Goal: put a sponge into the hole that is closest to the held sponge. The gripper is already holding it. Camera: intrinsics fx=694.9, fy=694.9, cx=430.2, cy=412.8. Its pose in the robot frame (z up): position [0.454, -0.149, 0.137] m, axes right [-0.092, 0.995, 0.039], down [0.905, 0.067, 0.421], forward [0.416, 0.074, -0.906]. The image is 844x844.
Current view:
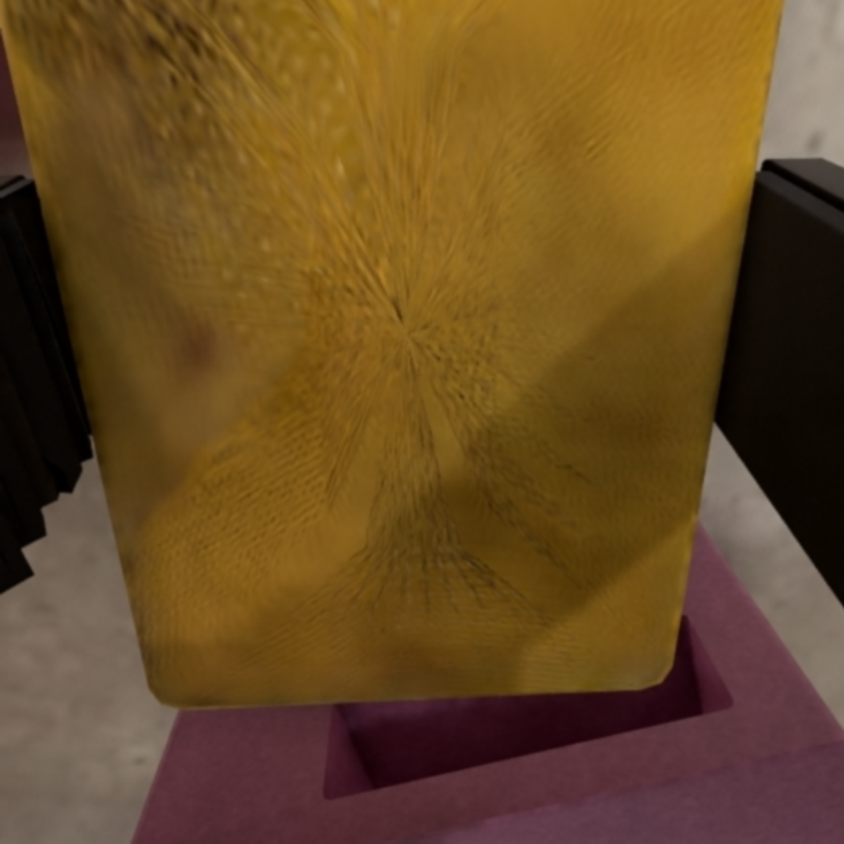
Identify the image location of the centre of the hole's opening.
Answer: (514, 702)

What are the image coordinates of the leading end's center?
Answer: (413, 648)

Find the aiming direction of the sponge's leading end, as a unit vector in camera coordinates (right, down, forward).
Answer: [0.01, 0.92, 0.40]

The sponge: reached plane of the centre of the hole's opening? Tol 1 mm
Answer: no

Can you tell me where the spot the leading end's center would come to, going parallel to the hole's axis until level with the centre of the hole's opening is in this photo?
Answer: (462, 776)

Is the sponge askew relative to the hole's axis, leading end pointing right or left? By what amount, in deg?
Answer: left, 15°

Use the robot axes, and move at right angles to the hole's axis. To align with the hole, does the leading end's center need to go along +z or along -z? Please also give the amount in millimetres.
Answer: -z, 12.7 mm

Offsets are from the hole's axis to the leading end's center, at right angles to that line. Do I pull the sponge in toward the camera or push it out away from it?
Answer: Push it out away from the camera, 10.7 mm.

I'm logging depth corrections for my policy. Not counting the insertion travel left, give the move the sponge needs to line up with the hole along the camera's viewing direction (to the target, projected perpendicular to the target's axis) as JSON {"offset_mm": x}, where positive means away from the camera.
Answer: {"offset_mm": 10.7}

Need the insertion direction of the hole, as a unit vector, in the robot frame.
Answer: [0.93, 0.36, 0.00]

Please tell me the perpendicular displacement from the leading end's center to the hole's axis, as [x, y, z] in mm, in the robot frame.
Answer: [-3.9, 10.2, -12.7]

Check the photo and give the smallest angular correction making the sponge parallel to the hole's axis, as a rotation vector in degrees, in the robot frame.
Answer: [-1, 1, 15]

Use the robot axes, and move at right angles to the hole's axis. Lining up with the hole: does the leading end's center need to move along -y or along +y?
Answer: +y

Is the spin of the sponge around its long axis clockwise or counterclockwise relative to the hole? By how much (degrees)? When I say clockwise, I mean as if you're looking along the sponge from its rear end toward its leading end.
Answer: counterclockwise, 1°
